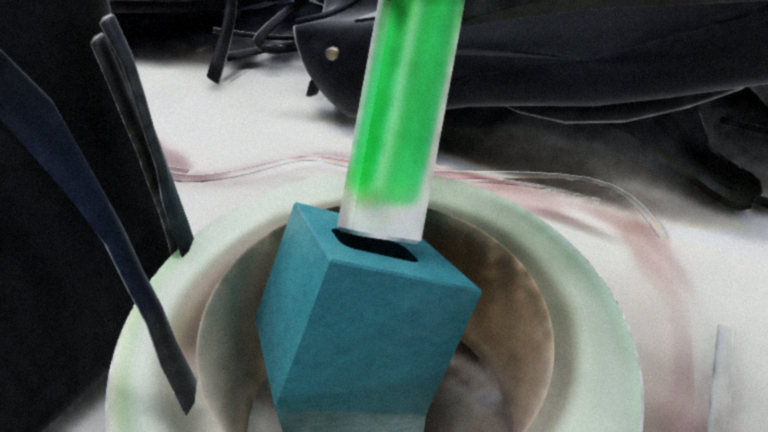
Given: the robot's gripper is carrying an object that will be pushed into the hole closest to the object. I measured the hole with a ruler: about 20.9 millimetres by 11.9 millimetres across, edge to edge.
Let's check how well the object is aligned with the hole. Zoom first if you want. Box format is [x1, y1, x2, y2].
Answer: [160, 0, 580, 420]
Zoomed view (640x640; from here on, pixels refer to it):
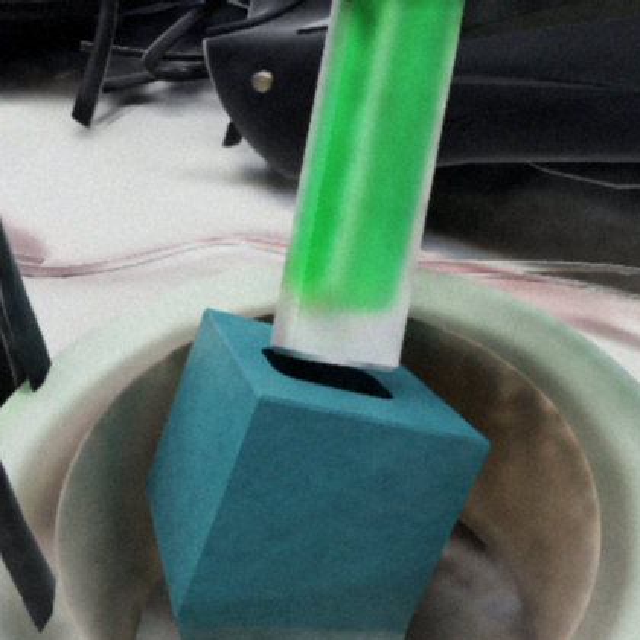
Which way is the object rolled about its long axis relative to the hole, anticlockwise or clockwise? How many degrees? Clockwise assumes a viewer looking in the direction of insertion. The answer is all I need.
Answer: 11 degrees anticlockwise
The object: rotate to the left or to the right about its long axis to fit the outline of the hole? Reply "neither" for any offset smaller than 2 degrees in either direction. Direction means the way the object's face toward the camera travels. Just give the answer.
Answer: Left
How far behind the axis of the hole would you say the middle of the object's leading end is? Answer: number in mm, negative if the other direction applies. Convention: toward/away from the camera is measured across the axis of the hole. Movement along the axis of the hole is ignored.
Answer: 0.6
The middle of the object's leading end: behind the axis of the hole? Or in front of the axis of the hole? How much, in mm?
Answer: 0.6 mm behind
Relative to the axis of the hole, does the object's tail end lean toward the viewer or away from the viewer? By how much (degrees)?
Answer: 12 degrees away
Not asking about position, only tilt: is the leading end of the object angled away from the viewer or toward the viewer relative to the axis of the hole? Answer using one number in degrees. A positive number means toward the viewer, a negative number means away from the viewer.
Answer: 12
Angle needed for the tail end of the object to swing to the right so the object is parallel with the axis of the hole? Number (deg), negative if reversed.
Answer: 11
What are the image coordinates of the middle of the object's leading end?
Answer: (334, 362)
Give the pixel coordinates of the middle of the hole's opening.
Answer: (328, 373)
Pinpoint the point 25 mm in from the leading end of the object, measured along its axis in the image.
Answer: (363, 204)
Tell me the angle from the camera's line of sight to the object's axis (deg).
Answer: 87
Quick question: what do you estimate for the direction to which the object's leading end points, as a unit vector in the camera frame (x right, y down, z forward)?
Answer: [-0.18, 0.98, 0.00]
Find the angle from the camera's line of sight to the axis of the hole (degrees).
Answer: 74
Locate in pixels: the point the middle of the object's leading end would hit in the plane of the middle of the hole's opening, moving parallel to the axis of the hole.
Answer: (329, 373)
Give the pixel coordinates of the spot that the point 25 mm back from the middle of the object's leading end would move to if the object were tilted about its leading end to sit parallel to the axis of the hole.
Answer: (393, 210)
